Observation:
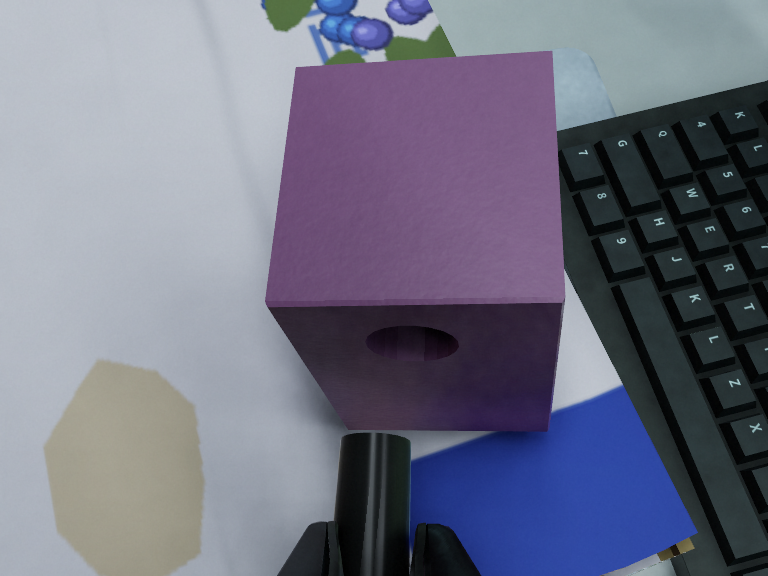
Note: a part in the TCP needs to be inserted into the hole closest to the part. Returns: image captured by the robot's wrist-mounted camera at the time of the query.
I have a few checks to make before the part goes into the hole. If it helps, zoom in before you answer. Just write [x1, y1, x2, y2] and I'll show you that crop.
[190, 166, 600, 576]
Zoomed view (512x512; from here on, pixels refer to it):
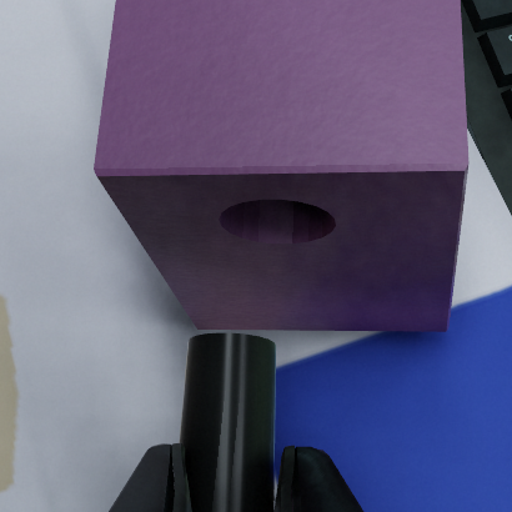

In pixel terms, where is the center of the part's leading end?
x=232, y=343

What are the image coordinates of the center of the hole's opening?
x=277, y=222

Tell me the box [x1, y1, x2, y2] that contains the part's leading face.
[187, 332, 276, 353]

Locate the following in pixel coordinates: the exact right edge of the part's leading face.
x=276, y=345

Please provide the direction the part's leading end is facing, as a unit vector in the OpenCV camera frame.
[0.05, -0.91, 0.41]

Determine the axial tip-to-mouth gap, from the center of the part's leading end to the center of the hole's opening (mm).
8.8 mm

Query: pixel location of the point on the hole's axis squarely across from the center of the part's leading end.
x=273, y=311

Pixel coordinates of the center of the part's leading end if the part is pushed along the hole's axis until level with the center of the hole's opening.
x=236, y=262

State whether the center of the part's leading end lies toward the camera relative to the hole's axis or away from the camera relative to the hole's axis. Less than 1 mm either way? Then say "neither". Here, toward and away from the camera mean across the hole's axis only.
away

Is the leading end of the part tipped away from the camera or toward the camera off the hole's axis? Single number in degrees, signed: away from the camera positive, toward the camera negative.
-2

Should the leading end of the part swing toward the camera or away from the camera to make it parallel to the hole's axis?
away
